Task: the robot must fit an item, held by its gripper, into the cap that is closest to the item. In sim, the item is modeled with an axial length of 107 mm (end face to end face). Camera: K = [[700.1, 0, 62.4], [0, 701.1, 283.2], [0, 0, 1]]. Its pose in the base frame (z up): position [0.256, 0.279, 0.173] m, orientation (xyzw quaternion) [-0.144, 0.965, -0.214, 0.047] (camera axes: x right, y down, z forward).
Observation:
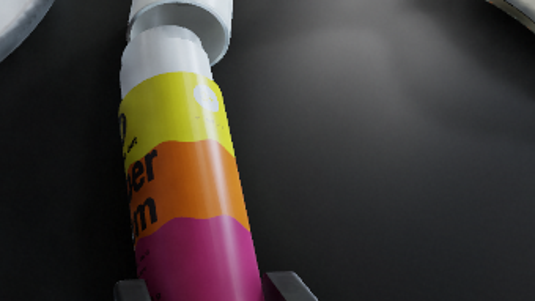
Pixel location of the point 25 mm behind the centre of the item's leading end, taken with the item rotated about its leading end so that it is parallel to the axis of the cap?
x=151, y=122
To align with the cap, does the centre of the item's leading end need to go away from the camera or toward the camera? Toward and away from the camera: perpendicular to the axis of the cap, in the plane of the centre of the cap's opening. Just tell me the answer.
Toward
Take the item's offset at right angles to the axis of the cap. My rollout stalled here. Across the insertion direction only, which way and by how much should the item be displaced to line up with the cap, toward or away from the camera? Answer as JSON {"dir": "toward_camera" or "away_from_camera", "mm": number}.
{"dir": "toward_camera", "mm": 2.6}
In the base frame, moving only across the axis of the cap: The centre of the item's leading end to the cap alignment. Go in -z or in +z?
+z
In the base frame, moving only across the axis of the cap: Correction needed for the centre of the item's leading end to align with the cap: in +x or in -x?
-x
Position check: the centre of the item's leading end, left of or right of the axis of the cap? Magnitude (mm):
3.9 mm left
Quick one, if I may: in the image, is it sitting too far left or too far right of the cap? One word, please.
left
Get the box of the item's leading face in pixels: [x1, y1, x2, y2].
[121, 24, 201, 84]
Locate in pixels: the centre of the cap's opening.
x=177, y=39
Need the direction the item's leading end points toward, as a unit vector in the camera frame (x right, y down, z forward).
[-0.06, -0.89, 0.46]
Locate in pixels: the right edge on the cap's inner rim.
x=225, y=44
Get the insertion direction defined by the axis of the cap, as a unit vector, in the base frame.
[0.13, -0.99, 0.00]
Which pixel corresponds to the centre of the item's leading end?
x=161, y=55
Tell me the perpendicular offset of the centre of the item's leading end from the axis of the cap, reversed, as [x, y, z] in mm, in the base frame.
[-3.9, -0.5, 2.6]
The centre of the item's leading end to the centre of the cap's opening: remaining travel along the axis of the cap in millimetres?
4.4 mm
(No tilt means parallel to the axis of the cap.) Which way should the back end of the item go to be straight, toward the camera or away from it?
Away from the camera, by 2°.
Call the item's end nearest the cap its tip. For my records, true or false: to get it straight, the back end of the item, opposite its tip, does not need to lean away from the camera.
False
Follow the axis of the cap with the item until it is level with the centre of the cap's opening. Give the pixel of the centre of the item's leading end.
x=163, y=44
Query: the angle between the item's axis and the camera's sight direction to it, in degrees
46
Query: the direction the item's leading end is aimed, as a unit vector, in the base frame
[0.35, -0.94, -0.03]
